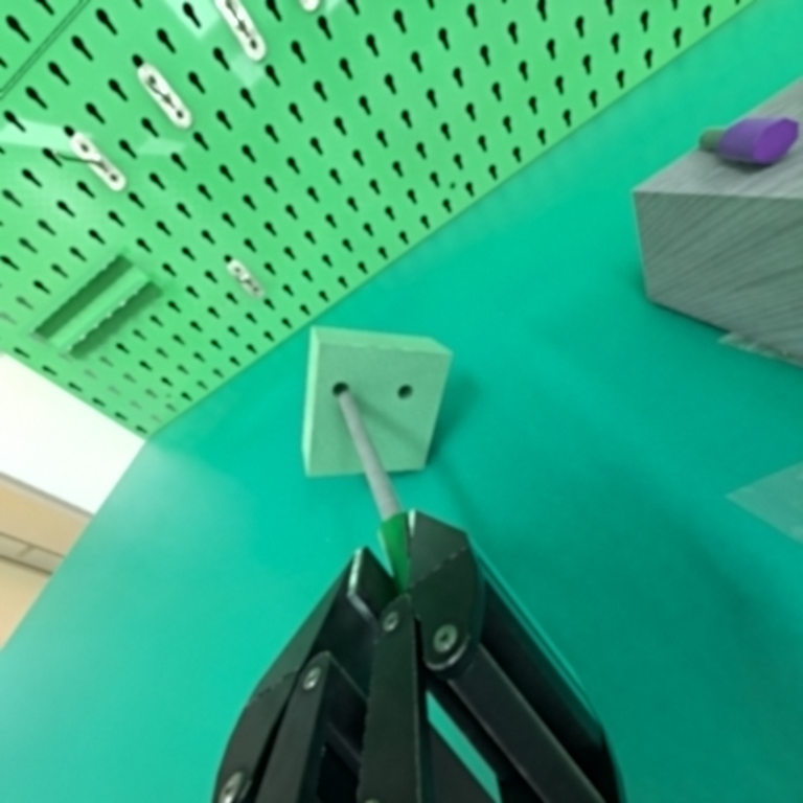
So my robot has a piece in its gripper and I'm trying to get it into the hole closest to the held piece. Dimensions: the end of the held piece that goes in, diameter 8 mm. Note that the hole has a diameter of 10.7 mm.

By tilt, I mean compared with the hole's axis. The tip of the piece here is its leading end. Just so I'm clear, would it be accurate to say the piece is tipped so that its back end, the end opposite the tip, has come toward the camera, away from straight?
No
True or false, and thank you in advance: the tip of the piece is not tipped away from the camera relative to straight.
True
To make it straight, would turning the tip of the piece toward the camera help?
No
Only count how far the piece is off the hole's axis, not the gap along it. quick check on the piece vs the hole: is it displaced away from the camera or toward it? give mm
away from the camera, 1.8 mm
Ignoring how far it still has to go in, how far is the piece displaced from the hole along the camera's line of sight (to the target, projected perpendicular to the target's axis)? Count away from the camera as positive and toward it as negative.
+1.8 mm
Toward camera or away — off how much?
1.8 mm away from the camera.
